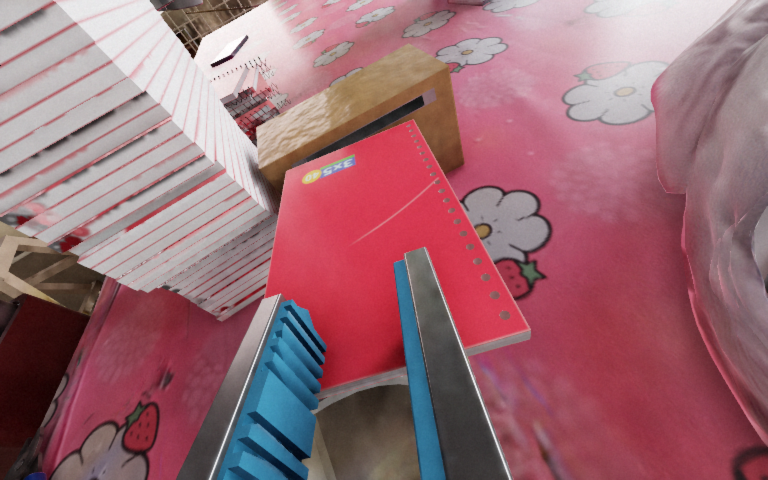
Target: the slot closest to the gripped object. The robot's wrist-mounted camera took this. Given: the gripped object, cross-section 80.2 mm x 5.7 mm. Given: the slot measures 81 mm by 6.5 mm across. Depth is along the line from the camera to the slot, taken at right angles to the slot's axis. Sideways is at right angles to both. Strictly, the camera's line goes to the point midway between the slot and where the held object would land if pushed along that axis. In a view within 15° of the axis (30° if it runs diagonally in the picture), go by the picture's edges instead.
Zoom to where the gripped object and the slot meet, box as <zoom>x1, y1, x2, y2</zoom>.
<zoom>190, 30, 630, 470</zoom>
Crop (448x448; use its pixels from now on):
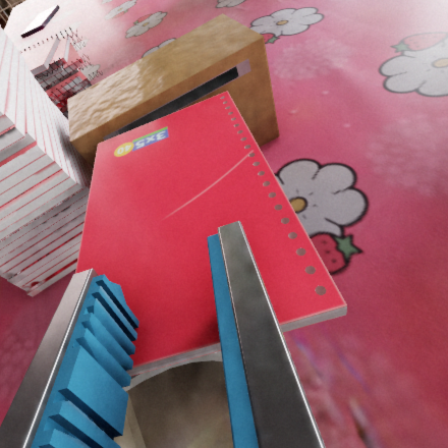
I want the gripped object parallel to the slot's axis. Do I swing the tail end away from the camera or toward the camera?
Away
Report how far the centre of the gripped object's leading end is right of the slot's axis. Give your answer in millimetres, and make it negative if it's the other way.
-13
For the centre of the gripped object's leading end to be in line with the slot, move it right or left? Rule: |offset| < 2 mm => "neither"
Right
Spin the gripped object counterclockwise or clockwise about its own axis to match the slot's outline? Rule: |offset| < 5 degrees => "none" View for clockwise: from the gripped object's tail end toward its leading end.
none
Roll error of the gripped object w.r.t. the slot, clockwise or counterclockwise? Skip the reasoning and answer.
Clockwise
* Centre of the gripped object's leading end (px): x=162, y=122
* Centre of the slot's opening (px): x=177, y=104
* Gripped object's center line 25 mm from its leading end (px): x=165, y=145
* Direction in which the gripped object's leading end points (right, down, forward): [-0.15, -0.70, 0.70]
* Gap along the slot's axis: 11 mm
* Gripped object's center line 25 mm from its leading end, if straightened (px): x=174, y=144
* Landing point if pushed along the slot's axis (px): x=158, y=114
